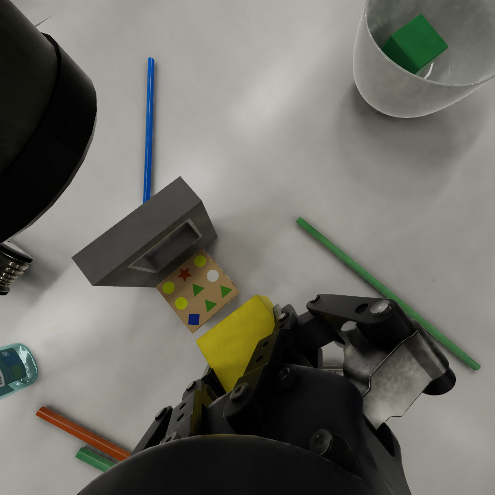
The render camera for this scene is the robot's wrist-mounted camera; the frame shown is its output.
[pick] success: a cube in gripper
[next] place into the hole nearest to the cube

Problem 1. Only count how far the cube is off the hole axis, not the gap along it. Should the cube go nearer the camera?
No

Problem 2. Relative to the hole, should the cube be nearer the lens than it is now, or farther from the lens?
Farther

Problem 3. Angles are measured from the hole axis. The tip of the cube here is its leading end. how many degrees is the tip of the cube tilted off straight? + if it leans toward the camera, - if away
-9.7°

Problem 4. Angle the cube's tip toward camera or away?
toward

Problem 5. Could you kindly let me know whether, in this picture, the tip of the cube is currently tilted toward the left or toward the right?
The tip is tilted toward the right.

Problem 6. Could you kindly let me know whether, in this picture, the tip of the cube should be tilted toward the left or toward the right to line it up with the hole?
The tip should be tilted toward the left.

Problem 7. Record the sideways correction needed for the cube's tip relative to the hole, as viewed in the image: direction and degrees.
Left, 6.6°

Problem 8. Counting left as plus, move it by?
6 mm

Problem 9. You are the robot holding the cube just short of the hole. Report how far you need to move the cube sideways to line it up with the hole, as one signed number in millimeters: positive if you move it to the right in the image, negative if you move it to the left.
-6 mm
